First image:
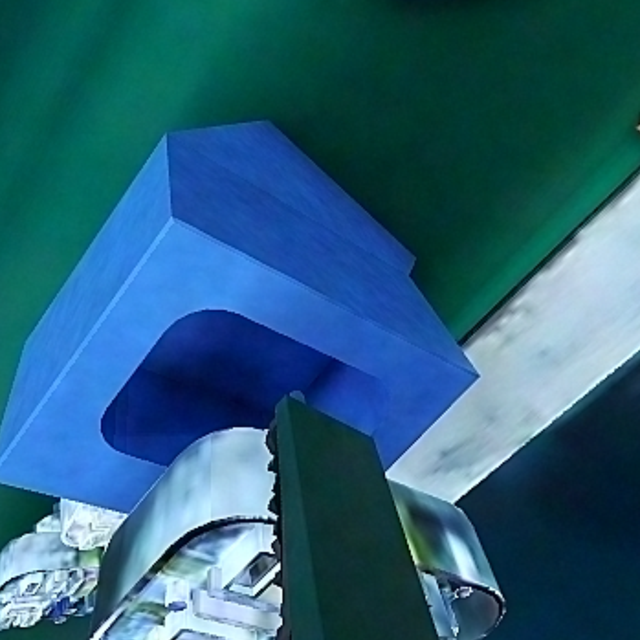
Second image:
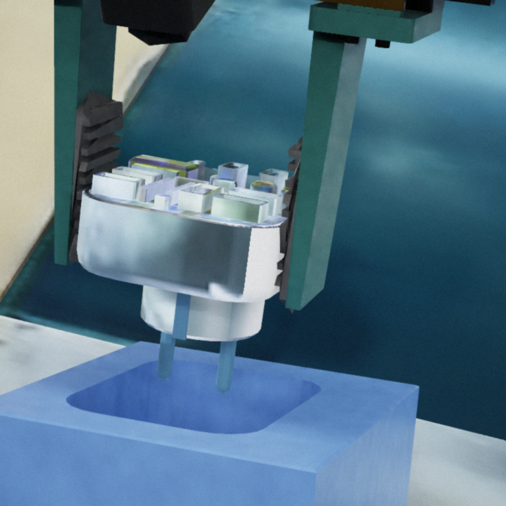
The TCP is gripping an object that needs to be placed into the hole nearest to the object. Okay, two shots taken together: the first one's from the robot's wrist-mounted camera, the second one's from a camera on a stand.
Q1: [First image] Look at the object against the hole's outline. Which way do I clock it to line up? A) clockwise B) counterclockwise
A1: A
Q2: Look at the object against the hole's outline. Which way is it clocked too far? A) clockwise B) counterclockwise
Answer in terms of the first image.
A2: B
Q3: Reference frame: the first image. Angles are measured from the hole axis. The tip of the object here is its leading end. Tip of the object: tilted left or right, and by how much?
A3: Right by 5°
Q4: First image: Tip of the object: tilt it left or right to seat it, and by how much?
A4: Left by 5°
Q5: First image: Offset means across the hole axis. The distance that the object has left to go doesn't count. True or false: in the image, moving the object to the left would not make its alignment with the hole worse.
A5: True
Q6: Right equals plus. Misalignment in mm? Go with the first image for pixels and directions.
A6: 7 mm
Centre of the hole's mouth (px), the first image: (255, 415)
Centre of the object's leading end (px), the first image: (277, 413)
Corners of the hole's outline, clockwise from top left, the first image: (193, 293), (410, 392), (301, 507), (81, 441)
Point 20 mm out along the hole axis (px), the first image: (267, 472)
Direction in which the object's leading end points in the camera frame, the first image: [-0.12, -0.46, 0.88]
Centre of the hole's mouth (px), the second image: (199, 393)
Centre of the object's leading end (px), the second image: (192, 385)
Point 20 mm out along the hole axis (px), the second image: (205, 327)
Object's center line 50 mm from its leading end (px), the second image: (212, 222)
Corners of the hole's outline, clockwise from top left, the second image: (48, 404), (162, 356), (332, 383), (247, 440)
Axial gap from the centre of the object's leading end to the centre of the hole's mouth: 1 mm
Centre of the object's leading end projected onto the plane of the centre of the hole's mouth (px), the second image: (192, 388)
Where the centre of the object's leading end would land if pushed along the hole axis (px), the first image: (276, 411)
